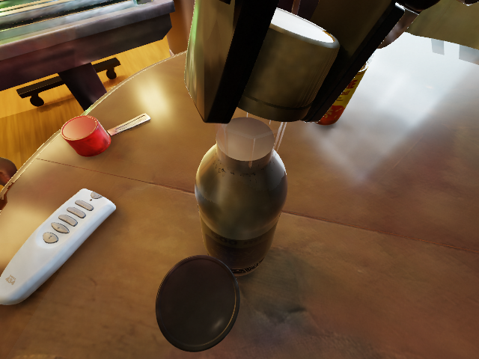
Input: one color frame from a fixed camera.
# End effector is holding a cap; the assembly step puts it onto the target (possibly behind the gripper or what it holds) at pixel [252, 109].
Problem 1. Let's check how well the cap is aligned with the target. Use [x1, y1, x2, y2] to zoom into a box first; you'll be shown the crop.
[170, 10, 370, 210]
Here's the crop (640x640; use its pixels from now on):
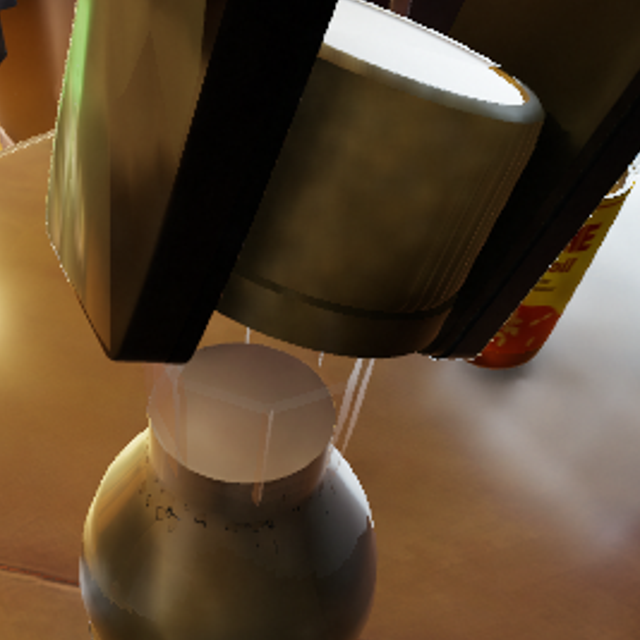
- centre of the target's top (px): [263, 320]
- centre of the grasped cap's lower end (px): [292, 261]
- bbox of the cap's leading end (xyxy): [135, 184, 438, 359]
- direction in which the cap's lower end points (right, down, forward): [-0.28, 0.65, 0.70]
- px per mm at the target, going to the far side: 5.9
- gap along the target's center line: 8.3 mm
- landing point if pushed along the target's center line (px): [283, 324]
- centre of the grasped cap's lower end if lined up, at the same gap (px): [270, 256]
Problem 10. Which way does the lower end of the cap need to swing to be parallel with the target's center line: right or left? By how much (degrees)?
right, 13°
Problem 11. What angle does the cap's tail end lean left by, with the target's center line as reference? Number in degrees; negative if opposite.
-13
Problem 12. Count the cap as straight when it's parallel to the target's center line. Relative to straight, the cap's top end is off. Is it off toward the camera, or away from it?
away
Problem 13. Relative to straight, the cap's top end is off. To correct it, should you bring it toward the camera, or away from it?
toward
